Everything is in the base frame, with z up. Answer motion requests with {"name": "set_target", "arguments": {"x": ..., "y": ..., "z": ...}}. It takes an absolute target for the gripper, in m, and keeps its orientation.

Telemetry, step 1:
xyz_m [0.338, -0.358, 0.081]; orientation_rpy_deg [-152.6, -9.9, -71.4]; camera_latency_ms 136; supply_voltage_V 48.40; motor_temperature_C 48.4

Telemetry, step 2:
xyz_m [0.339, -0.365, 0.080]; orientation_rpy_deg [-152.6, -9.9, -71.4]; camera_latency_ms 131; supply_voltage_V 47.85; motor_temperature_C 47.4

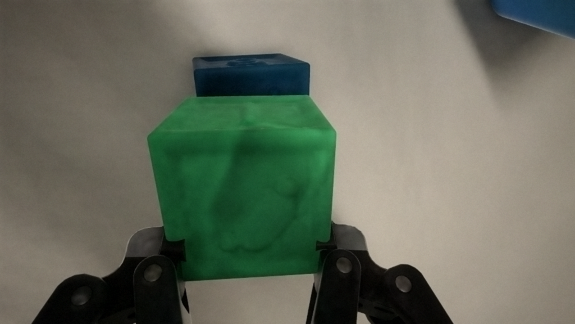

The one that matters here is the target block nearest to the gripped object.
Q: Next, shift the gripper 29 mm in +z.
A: {"name": "set_target", "arguments": {"x": 0.339, "y": -0.365, "z": 0.109}}
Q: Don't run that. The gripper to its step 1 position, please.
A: {"name": "set_target", "arguments": {"x": 0.338, "y": -0.358, "z": 0.081}}
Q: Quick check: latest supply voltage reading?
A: 47.85 V
